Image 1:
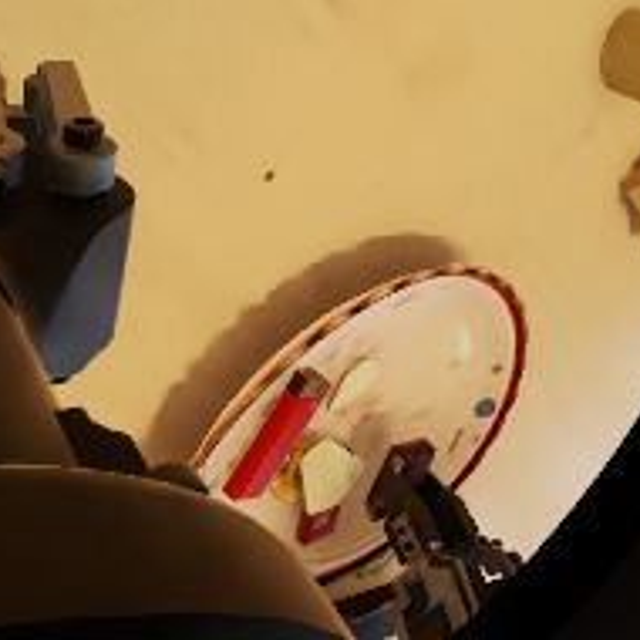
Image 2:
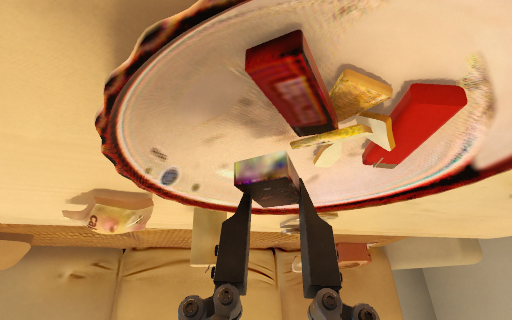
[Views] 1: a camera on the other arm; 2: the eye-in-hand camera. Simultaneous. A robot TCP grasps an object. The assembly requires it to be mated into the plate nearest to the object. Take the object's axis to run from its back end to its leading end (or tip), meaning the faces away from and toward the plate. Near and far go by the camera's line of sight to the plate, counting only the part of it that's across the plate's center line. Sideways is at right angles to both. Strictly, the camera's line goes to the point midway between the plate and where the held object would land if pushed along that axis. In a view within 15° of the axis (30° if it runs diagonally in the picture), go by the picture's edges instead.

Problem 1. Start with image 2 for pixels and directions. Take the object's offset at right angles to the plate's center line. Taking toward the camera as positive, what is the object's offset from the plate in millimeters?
13.2 mm
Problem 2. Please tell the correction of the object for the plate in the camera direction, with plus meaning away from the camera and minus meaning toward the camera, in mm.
+13.2 mm
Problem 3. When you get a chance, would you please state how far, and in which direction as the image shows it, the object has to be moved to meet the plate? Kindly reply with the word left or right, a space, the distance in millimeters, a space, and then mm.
right 28.6 mm
